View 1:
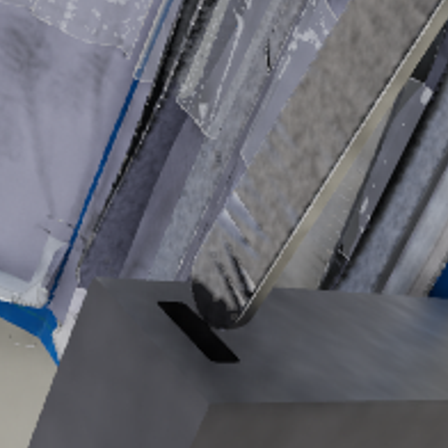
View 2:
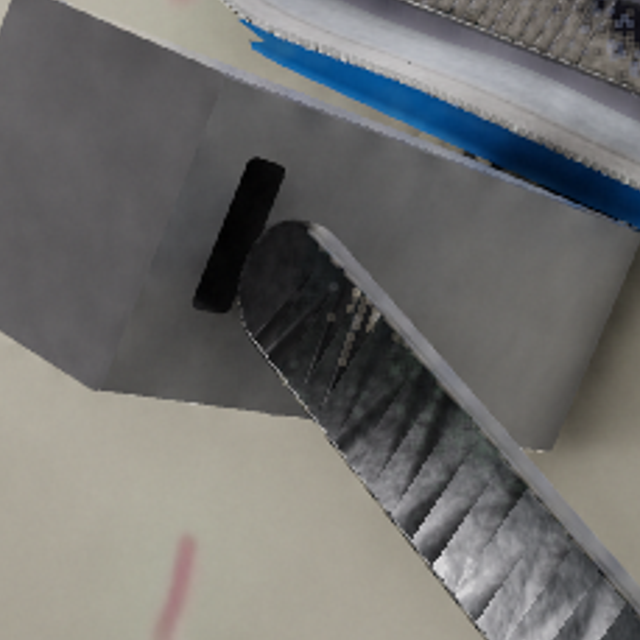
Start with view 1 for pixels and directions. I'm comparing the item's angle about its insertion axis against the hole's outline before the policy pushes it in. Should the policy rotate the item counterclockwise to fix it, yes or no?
No.

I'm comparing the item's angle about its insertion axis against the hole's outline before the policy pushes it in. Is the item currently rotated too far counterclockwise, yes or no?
Yes.

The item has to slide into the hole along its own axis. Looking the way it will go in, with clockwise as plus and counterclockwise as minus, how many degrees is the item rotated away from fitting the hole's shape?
-3.4°

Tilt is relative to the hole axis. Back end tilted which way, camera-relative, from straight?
Toward the camera.

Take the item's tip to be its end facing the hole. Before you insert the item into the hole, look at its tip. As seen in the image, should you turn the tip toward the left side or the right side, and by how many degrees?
The right side, 5.6 degrees

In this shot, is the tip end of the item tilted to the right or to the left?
It's tilted to the left.

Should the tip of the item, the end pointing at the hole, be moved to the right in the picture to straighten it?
Yes
